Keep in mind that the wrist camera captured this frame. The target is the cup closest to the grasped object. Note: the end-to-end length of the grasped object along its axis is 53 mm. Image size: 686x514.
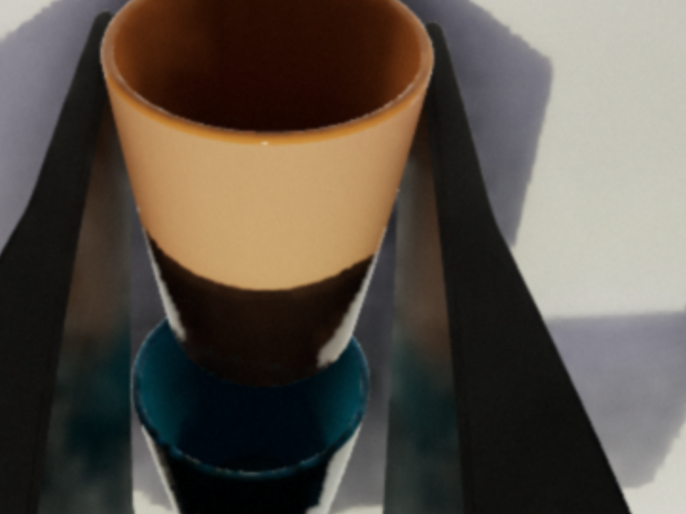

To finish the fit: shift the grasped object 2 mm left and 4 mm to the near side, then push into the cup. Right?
Yes. It's already straight, so go ahead.
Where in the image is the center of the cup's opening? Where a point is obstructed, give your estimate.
[250, 375]
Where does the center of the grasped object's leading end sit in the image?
[262, 314]
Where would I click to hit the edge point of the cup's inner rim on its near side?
[250, 471]
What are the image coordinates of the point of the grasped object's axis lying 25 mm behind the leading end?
[264, 202]
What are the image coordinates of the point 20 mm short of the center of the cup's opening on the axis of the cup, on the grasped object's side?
[250, 297]
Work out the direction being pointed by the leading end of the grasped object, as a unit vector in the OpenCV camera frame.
[-0.04, 0.74, 0.67]
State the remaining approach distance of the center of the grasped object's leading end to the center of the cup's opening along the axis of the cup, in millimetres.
12 mm
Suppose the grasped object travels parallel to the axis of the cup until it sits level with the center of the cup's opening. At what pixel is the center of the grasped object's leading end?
[261, 358]
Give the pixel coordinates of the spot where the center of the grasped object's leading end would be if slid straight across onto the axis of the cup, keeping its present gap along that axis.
[250, 332]
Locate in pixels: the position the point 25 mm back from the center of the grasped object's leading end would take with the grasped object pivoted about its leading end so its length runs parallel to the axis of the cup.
[264, 199]
